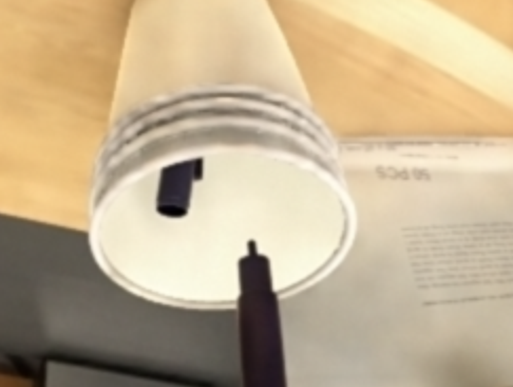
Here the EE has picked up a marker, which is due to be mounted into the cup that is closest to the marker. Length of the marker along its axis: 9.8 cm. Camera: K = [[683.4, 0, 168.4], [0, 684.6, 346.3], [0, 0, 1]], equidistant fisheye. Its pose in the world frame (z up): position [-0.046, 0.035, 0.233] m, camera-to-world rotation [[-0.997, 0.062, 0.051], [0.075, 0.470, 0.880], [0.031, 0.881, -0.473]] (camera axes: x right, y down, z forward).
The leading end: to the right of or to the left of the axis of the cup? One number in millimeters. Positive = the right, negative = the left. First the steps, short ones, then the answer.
Leading end at (251, 240), cup at (223, 242)
Gap along the axis ≈ 3.4 mm
Pushed straight in, it lands at (250, 230)
Its miss has a component of 27.3 px to the right
Scale that way ≈ 3.43 px/mm
Offset = 27.3 / 3.43 = 8.0 mm
Answer: 8.0
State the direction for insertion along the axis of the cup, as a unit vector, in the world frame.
[0.00, 0.00, -1.00]
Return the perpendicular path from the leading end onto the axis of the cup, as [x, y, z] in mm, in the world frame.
[7.7, 4.7, 0.0]
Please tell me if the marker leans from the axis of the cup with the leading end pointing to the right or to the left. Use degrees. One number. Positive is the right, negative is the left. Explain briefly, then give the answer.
Leading end at (251, 240)
30 mm back along its center line: (260, 335)
If it were straight, that would be at (262, 331)
The difference has a component of 2.0 px to the left
At about 3.77 px/mm, that's 2.0 / 3.77 = 0.5 mm
Its rear end leans asin(0.5 / 30) = 1° that way, so its leading end points to the right
Answer: 1
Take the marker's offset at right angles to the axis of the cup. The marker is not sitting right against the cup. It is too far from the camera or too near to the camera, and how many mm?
Too near to the camera, by 4.1 mm.
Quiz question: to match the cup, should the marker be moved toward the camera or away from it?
Away from it
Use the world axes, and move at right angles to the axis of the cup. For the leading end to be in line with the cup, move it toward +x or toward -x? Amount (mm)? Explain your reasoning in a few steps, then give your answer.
Move to the right ≈ -8.0 mm, along [-1.00, -0.07, 0.00]
Move away from the viewer ≈ 4.1 mm, along [-0.07, 1.00, 0.00]
x: -8.0 × -1.0 + 4.1 × -0.07 = 7.7 mm
Answer: 7.7 mm +x
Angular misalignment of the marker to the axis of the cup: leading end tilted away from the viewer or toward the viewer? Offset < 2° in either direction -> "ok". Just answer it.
Toward
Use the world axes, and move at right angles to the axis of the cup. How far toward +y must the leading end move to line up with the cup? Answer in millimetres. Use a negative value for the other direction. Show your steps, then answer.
Move to the right ≈ -8.0 mm, along [-1.00, -0.07, 0.00]
Move away from the viewer ≈ 4.1 mm, along [-0.07, 1.00, 0.00]
y: -8.0 × -0.07 + 4.1 × 1.0 = 4.7 mm
Answer: 4.7
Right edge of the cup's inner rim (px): (347, 230)
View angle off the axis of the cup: 53°
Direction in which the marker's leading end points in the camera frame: [-0.02, -0.91, 0.41]
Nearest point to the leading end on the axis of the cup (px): (224, 251)
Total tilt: 4°
